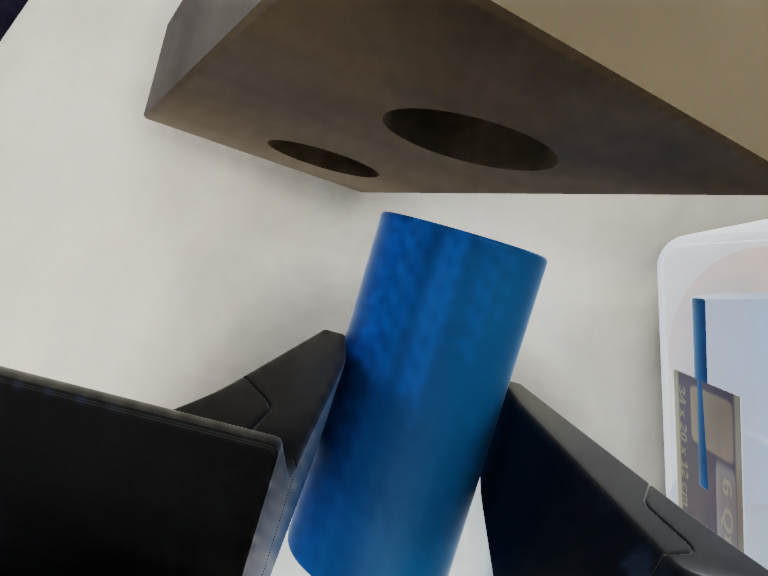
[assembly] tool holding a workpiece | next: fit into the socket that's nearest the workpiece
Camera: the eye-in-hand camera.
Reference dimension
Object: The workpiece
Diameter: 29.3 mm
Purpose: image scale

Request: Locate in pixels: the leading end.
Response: (463, 234)
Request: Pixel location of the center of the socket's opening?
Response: (468, 142)
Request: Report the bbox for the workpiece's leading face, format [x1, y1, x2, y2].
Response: [382, 210, 547, 259]
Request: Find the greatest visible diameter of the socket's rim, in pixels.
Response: 180 px
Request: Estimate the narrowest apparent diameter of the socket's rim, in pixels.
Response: 45 px
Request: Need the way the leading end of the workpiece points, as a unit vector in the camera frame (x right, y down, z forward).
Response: [0.28, -0.96, -0.08]
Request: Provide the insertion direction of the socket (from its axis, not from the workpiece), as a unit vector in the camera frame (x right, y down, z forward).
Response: [0.26, -0.96, -0.02]
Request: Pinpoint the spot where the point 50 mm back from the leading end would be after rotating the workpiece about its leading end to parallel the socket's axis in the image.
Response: (386, 514)
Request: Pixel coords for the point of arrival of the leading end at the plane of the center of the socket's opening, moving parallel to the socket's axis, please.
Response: (487, 148)
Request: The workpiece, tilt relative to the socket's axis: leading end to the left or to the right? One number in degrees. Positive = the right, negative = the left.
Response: 1
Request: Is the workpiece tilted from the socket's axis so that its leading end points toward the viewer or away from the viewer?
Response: Toward
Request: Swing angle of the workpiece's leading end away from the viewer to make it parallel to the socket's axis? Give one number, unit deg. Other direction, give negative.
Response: 3
